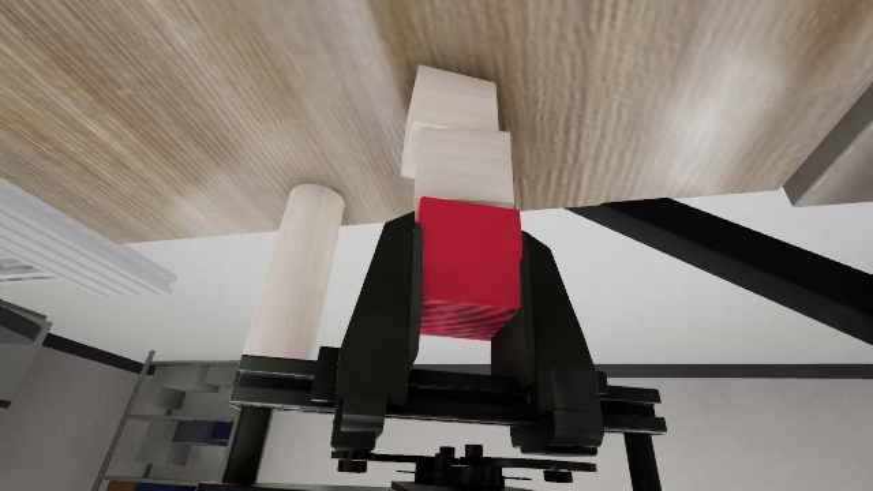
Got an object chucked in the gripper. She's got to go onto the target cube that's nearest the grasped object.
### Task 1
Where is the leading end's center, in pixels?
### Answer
[459, 229]

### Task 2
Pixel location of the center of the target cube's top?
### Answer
[460, 228]

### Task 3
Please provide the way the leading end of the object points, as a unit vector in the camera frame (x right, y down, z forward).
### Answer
[0.04, -0.87, 0.49]

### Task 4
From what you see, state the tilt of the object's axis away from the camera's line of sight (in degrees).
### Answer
58°

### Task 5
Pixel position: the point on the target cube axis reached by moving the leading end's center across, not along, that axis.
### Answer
[460, 239]

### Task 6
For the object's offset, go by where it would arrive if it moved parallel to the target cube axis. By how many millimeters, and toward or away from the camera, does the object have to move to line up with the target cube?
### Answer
5.9 mm away from the camera.

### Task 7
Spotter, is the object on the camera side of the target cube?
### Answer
Yes

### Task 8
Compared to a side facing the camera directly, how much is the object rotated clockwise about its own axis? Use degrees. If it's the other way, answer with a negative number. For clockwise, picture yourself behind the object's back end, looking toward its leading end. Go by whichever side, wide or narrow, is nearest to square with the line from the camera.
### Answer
13

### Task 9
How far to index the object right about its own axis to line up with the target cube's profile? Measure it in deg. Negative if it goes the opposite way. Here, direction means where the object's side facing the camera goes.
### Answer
-10

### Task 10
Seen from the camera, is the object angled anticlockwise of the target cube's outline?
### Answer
No

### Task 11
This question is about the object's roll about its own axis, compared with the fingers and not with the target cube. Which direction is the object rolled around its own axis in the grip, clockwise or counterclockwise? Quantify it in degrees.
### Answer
0°
